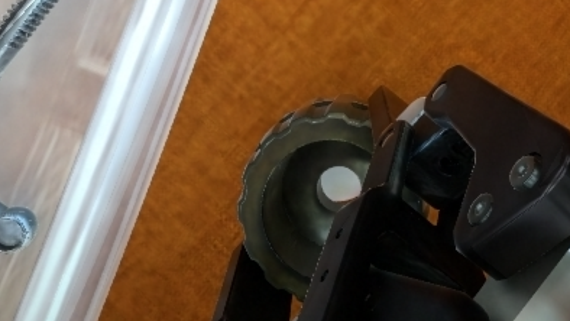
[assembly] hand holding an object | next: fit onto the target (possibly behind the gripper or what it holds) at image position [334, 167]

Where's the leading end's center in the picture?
(342, 180)
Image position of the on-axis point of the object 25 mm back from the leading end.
(332, 205)
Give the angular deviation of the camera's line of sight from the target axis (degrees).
20°
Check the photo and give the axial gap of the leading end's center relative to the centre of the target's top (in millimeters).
5.5 mm
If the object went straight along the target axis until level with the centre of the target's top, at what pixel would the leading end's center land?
(343, 174)
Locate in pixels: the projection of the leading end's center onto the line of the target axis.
(333, 173)
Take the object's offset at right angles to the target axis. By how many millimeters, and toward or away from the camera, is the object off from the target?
2.1 mm away from the camera.
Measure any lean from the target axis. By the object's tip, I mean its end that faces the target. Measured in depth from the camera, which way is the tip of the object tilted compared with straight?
Away from the camera
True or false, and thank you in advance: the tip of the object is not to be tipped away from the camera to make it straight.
True
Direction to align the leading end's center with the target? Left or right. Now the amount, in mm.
Left, 3.5 mm
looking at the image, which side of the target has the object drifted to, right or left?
right
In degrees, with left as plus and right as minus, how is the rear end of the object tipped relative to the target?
+5°
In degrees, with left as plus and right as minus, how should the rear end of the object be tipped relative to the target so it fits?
-5°
